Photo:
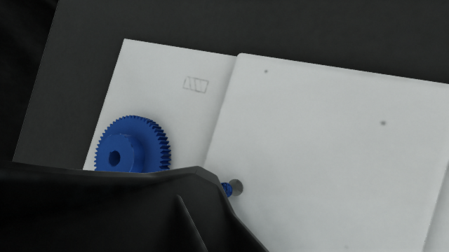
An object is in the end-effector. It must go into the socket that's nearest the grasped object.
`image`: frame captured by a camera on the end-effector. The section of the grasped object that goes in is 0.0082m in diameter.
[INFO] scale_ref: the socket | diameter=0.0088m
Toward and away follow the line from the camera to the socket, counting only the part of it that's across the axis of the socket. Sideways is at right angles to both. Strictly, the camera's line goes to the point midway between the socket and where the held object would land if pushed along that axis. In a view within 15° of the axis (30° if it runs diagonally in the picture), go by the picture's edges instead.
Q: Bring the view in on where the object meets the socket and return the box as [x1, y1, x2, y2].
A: [180, 140, 280, 240]
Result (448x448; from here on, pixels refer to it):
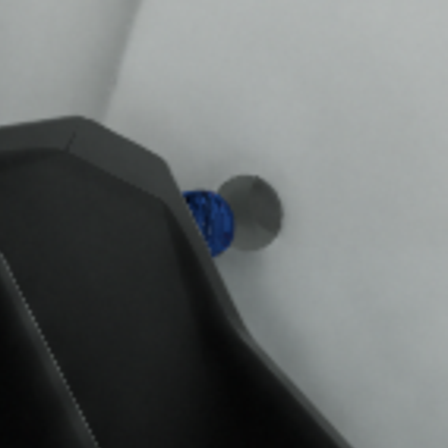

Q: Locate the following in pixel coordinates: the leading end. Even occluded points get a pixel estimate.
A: (204, 223)

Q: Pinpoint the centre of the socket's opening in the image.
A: (246, 213)

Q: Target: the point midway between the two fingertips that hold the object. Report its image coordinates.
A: (69, 191)

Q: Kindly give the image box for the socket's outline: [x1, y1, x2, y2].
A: [212, 175, 281, 250]

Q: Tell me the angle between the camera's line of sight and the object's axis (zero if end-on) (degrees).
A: 29°

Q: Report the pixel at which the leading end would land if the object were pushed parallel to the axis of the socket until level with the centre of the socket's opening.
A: (219, 218)

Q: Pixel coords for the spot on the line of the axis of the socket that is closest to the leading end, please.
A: (232, 218)

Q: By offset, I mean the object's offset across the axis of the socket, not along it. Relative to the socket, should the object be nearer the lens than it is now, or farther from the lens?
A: Nearer

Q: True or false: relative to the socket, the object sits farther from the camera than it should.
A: True

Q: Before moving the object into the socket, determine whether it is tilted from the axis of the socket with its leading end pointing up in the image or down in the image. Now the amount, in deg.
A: Unclear from this view: somewhere between 19° up and 12° down. I'd look again from closer, or from another side.

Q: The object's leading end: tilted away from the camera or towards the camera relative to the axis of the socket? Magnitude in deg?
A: Hard to tell from this view: somewhere between 10° towards and 22° away. A closer look or another angle would help.

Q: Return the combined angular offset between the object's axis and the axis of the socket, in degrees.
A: 6°
